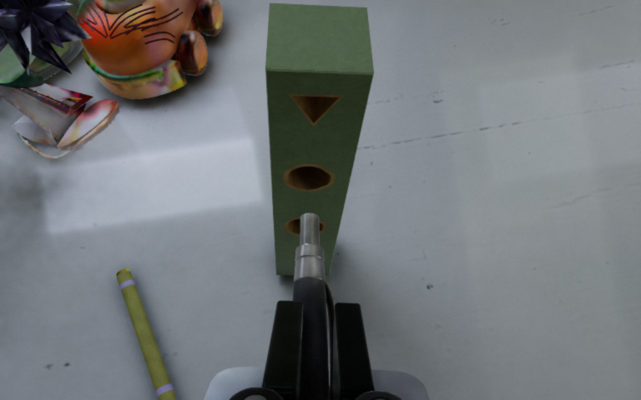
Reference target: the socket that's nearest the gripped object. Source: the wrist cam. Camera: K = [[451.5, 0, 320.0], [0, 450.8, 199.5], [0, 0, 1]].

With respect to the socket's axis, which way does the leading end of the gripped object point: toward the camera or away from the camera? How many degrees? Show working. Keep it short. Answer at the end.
Leading end at (309, 216)
50 mm back along its center line: (309, 381)
If it were straight, that would be at (310, 380)
The difference has a component of 1.7 px away from the camera
At about 0.6 px/mm, that's 1.7 / 0.6 = 2.8 mm
Its tail end leans asin(2.8 / 50) = 3° that way, so its leading end points toward the camera
=> Toward, 3°

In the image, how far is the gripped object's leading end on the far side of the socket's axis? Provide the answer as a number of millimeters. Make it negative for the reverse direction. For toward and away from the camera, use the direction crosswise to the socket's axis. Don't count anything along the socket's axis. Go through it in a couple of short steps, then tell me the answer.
Leading end at (309, 216), socket at (309, 178)
Gap along the axis ≈ 21.9 mm
Pushed straight in, it lands at (309, 161)
Its miss has a component of 17.0 px toward the camera
Scale that way ≈ 1.57 px/mm
Offset = 17.0 / 1.57 = 10.8 mm
=> -10.8
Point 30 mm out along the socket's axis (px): (309, 253)
